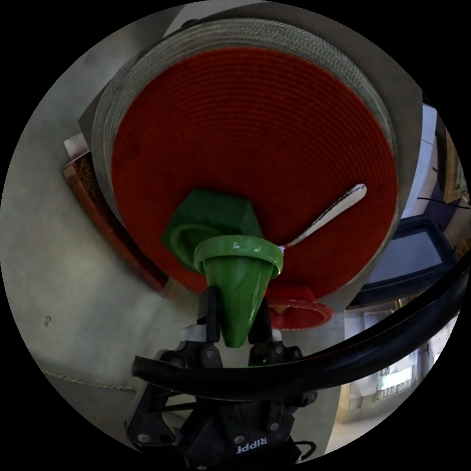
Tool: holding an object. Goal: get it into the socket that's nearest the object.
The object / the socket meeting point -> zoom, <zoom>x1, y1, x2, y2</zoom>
<zoom>100, 150, 390, 440</zoom>
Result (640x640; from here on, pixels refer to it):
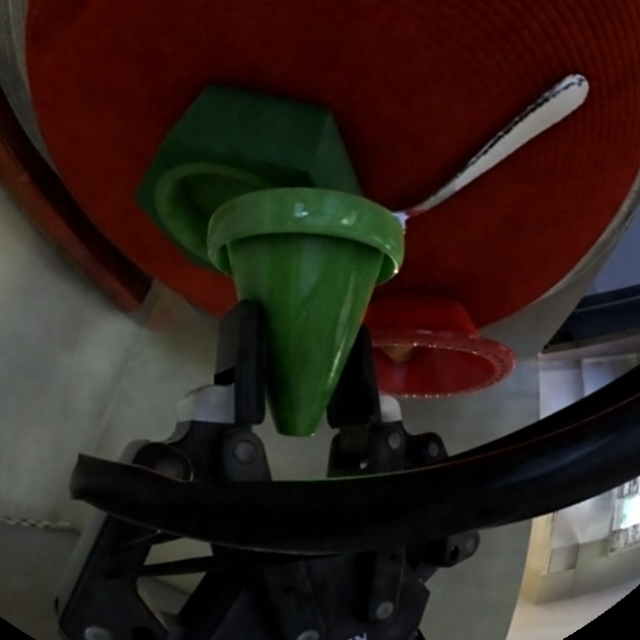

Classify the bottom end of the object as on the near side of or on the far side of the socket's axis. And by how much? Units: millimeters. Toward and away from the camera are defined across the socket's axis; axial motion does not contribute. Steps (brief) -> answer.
Leading end at (306, 235), socket at (234, 231)
Gap along the axis ≈ 10.9 mm
Pushed straight in, it lands at (312, 213)
Its miss has a component of 43.6 px to the near side
Scale that way ≈ 1.39 px/mm
Offset = 43.6 / 1.39 = 31.4 mm
Answer: 31.4 mm to the near side

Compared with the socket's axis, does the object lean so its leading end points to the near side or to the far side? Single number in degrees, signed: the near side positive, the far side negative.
9

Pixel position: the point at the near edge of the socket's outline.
(246, 180)

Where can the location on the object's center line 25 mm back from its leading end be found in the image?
(302, 302)

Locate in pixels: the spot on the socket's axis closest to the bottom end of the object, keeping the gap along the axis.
(226, 250)

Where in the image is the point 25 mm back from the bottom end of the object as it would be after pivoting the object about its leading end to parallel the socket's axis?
(288, 295)
